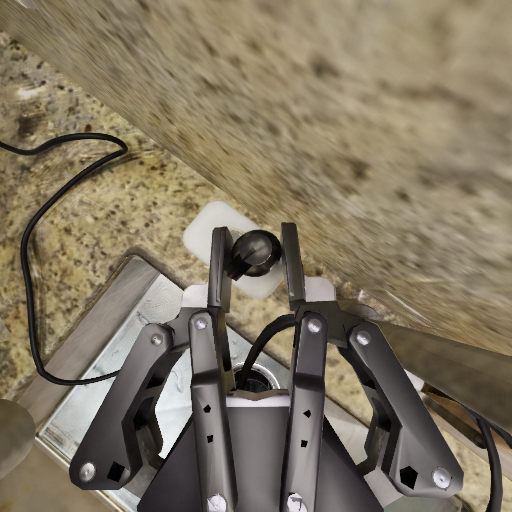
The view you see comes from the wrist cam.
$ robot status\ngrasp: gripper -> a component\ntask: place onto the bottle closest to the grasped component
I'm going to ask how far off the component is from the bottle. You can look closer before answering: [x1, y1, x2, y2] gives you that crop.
[210, 200, 340, 330]
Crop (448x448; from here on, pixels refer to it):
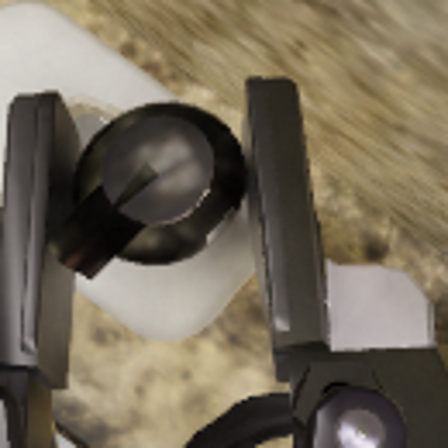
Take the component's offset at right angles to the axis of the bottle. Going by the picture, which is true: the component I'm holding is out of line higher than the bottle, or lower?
lower
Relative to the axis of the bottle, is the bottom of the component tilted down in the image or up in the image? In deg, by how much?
1° up
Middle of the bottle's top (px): (80, 152)
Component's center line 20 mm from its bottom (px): (158, 176)
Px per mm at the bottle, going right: 6.2
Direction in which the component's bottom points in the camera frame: [0.02, 0.09, 1.00]
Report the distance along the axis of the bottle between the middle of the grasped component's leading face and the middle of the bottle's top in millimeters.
Hard to tell when looking along the axis: probably 0 to 15 mm. A side view would help.
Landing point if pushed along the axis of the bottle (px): (161, 192)
